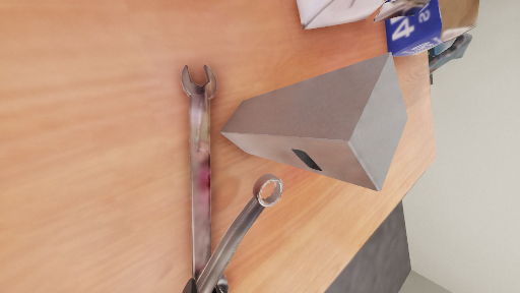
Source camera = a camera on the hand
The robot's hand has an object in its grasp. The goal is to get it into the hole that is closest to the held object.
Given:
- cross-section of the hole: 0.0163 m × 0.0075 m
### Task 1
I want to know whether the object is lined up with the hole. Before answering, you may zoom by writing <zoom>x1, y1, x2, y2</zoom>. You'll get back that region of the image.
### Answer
<zoom>180, 100, 370, 290</zoom>
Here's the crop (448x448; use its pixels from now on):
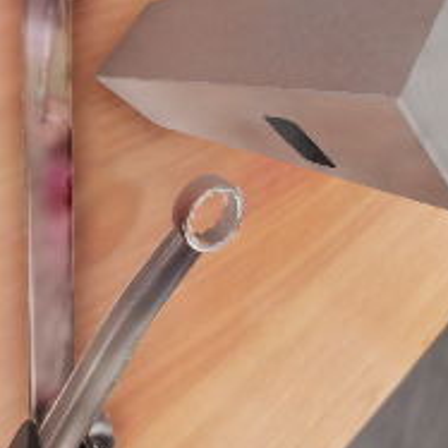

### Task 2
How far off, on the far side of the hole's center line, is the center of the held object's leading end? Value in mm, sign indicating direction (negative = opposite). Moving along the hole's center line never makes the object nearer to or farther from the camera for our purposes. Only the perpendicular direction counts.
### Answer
6

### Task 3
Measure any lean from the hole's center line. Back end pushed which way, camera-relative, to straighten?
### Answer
Toward the camera.

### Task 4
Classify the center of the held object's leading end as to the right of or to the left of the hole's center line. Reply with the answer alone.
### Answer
left

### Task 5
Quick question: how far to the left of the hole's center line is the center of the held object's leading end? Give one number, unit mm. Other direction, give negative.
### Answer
8
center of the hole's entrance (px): (300, 142)
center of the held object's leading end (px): (228, 180)
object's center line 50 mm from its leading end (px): (82, 433)
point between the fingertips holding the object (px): (47, 417)
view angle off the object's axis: 89°
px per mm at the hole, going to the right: 5.9
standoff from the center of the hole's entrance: 12 mm
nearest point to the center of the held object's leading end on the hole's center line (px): (269, 199)
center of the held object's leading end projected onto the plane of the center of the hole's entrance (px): (257, 130)
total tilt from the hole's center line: 6°
